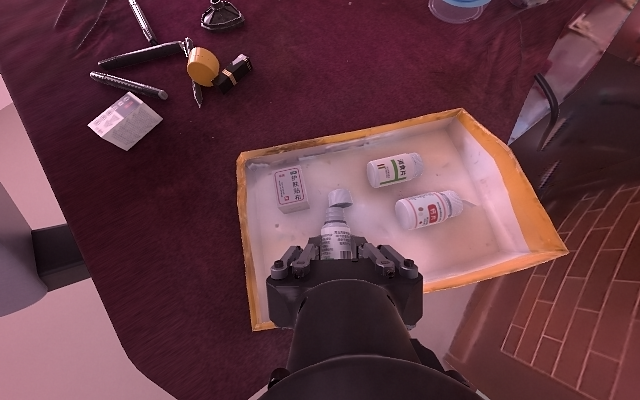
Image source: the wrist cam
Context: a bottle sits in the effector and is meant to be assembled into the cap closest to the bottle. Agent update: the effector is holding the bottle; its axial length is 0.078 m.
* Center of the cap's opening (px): (341, 205)
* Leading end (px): (334, 209)
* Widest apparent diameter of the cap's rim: 22 px
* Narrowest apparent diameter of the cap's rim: 5 px
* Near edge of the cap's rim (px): (341, 202)
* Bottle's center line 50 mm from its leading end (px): (336, 252)
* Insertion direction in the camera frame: [-0.13, -0.95, 0.29]
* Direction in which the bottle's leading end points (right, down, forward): [-0.01, -0.94, 0.35]
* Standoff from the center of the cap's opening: 3.1 mm
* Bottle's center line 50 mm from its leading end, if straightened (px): (341, 252)
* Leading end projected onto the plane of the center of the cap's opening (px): (334, 207)
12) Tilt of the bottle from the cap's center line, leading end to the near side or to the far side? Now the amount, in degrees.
Far side, 4°
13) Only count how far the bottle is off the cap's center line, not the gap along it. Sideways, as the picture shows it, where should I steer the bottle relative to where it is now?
Further right
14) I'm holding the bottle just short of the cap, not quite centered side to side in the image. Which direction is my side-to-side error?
Leftward.
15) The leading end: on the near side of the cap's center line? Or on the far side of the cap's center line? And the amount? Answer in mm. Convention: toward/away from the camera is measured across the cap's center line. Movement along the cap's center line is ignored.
Unclear from this view: probably between 3.0 mm to the near side and 18.0 mm to the far side. A closer look or another angle would help.
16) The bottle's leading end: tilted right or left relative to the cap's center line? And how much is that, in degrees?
Right, 7°
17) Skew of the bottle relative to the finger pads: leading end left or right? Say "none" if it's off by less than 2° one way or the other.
none
